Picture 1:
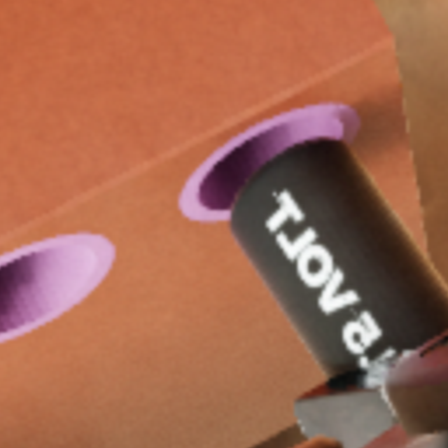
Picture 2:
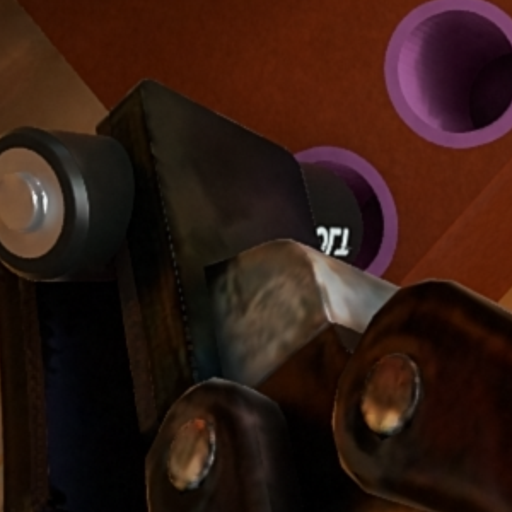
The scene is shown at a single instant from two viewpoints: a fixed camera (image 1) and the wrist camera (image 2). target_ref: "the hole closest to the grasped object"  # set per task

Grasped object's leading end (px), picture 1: [283, 180]
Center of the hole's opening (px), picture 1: [270, 163]
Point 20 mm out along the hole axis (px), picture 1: [379, 363]
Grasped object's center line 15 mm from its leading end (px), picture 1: [381, 317]
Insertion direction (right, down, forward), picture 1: [-0.49, -0.79, 0.36]
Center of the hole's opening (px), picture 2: [327, 220]
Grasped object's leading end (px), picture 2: [317, 220]
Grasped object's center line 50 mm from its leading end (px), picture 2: [6, 207]
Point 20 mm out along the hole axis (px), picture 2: [235, 196]
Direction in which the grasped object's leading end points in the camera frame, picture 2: [0.57, 0.05, 0.82]
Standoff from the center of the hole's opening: 1.8 mm
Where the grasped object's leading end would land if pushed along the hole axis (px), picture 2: [325, 222]
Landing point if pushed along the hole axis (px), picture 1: [274, 162]
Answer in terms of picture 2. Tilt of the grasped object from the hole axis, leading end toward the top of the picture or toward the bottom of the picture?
Up
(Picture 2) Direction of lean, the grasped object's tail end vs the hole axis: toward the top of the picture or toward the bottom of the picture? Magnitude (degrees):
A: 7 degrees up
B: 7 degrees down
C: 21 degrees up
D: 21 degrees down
B
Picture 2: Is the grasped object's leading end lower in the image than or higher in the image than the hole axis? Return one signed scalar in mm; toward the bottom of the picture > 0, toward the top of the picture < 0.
0.2
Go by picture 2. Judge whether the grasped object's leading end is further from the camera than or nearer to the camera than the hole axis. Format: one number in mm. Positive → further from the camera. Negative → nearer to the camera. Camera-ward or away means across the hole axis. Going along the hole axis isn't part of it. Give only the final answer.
0.2
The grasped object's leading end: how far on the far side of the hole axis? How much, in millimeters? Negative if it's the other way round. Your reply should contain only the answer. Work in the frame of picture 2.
0.2
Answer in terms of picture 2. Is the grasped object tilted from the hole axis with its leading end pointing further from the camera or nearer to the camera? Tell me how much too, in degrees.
Nearer, 1 degree
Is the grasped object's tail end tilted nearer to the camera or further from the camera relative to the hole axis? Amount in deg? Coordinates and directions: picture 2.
Further, 1 degree
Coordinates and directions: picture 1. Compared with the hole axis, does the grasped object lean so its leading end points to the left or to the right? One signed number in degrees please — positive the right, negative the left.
-6
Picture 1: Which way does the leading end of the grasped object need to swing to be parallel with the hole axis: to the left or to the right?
Right
